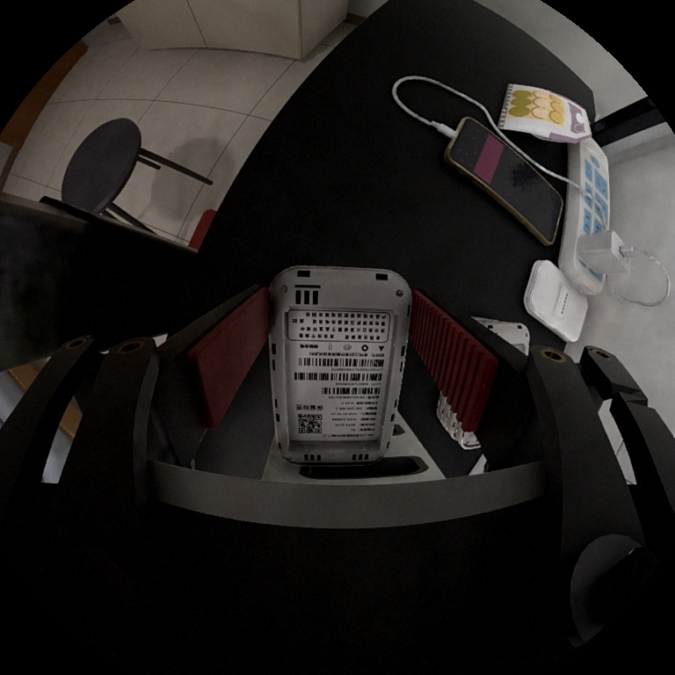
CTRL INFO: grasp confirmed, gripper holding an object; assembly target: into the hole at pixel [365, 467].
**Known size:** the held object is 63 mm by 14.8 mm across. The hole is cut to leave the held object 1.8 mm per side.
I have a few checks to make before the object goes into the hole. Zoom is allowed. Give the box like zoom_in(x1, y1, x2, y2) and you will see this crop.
zoom_in(170, 150, 550, 530)
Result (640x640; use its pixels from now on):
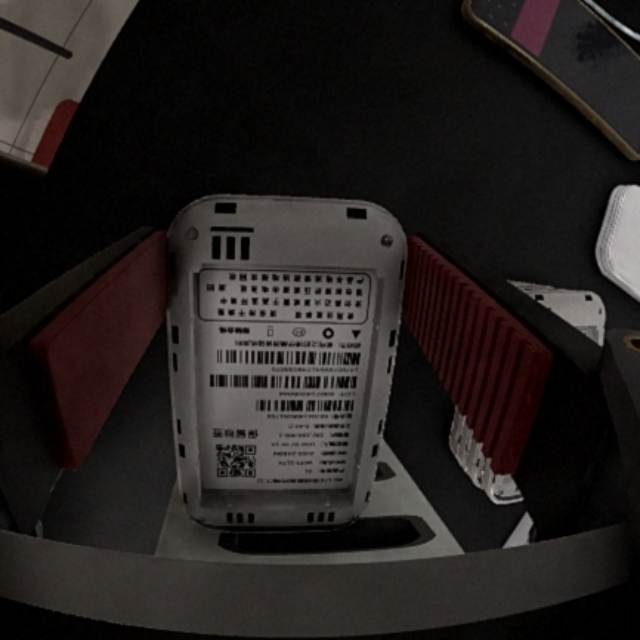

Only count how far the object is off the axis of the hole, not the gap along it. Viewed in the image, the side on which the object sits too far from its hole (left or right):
Left

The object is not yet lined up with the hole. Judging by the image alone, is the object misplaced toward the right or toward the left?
Toward the left

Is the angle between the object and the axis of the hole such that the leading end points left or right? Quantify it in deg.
1.2° left

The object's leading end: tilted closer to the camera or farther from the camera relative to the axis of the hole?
farther

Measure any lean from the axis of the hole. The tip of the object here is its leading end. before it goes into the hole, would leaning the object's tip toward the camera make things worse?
no

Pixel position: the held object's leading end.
[274, 524]

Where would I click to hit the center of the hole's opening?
[329, 535]

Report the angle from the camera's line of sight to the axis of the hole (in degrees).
55.0

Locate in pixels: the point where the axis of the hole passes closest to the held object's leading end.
[330, 525]

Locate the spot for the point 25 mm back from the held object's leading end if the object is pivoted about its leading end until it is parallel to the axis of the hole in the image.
[276, 462]

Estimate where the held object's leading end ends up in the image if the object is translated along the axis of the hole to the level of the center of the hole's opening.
[273, 534]

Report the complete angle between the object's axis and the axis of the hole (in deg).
10.8
